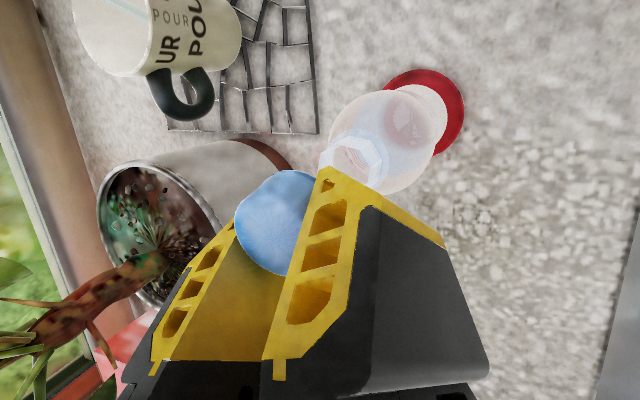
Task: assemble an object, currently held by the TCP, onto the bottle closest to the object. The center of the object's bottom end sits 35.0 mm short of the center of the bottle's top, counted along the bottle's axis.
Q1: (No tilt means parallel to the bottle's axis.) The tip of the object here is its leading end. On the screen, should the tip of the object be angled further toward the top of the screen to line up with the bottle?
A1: No
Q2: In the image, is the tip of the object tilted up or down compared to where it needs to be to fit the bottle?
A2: up
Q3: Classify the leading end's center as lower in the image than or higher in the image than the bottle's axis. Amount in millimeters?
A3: 6 mm lower
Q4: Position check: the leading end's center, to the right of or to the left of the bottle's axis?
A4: left
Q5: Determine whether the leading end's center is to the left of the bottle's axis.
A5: yes
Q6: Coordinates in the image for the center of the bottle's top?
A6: (344, 171)
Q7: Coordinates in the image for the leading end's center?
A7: (300, 210)
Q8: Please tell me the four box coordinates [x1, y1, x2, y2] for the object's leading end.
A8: [261, 168, 342, 247]
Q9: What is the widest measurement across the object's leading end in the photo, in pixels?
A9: 90
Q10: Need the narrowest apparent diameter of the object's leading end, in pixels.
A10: 67
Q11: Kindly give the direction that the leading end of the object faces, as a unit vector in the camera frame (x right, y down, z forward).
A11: [0.40, -0.47, 0.79]
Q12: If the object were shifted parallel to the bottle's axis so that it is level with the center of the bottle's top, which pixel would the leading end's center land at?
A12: (334, 183)
